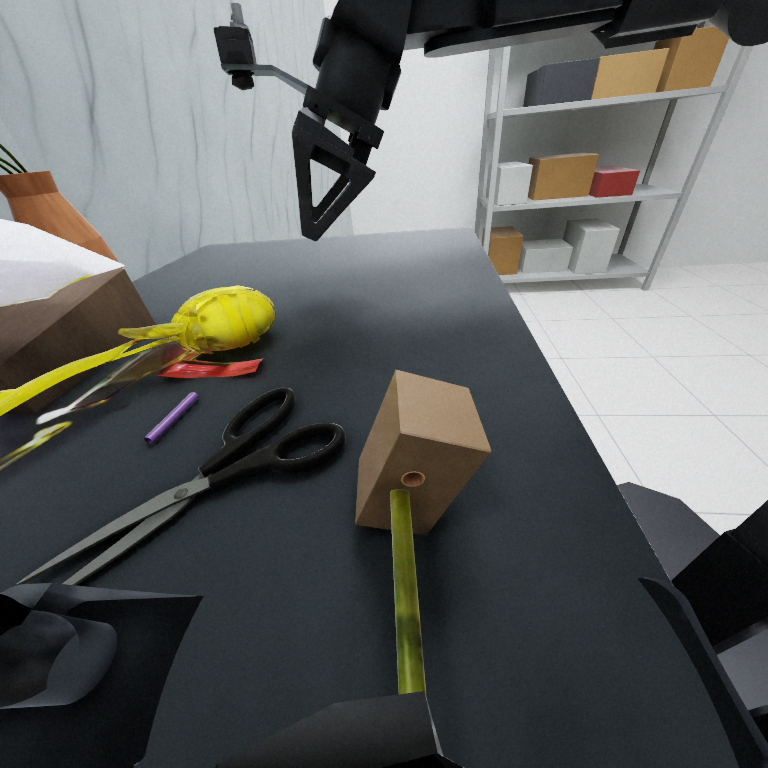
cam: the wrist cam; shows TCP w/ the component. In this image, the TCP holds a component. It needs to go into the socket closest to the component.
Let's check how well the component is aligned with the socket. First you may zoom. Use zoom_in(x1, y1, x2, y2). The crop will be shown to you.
zoom_in(320, 460, 440, 580)
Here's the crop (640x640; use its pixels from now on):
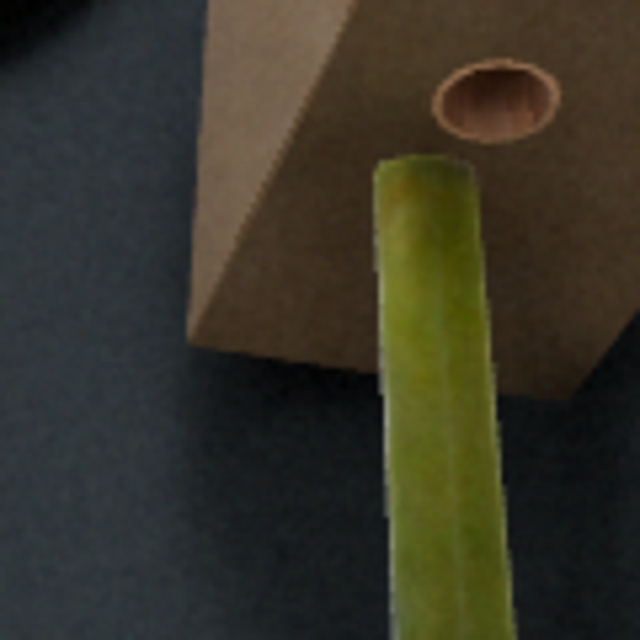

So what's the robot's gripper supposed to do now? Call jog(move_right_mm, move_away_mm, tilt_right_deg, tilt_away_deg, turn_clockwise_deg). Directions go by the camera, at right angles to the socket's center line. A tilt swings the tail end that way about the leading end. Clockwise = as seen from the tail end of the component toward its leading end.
jog(5.8, -1.7, 1, -7, 0)

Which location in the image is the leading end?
[423, 162]

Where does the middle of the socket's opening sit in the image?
[496, 102]

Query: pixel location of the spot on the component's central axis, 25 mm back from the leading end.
[443, 525]

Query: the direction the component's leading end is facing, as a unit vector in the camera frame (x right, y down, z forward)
[-0.02, -0.70, 0.71]

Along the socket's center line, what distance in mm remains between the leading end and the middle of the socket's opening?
3.6 mm

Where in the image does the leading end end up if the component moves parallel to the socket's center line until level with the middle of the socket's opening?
[421, 120]

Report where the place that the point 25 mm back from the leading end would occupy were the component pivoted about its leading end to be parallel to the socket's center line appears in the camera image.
[444, 505]

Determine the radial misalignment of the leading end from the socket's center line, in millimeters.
6.1 mm
